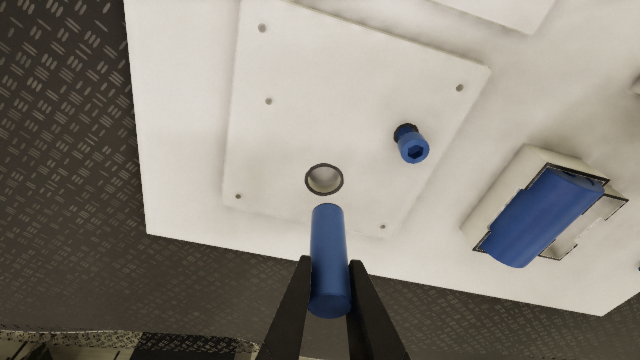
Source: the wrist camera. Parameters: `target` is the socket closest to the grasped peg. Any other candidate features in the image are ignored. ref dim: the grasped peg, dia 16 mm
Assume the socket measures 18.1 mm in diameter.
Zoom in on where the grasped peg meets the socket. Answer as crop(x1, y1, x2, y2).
crop(210, 120, 430, 340)
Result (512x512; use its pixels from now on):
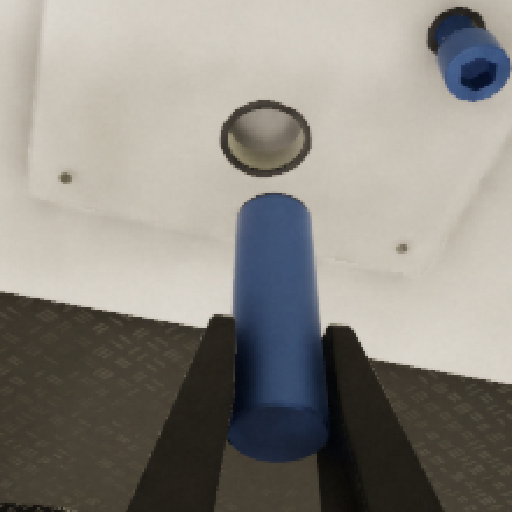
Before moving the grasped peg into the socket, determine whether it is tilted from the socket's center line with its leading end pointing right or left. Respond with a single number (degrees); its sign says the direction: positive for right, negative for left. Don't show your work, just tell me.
0
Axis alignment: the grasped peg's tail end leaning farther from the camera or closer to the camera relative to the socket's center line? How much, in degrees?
0 degrees
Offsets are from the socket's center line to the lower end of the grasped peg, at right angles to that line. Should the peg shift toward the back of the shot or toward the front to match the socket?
Toward the front
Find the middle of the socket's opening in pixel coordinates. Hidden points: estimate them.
x=265, y=140
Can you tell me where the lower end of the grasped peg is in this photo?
x=273, y=220
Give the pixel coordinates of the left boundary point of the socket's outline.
x=227, y=141
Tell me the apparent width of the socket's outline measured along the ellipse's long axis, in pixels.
76
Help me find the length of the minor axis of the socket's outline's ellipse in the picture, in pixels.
62
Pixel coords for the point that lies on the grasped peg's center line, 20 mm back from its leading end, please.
x=275, y=292
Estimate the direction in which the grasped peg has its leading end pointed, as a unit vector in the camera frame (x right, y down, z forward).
[0.01, -0.57, 0.82]
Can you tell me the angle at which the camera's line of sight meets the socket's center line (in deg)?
35
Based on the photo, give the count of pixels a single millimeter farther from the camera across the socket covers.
3.4
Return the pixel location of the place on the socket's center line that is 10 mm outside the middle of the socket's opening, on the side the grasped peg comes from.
x=266, y=166
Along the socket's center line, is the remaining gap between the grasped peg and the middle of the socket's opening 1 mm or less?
no
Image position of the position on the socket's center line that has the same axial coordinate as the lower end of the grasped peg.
x=267, y=207
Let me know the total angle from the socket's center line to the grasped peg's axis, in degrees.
0
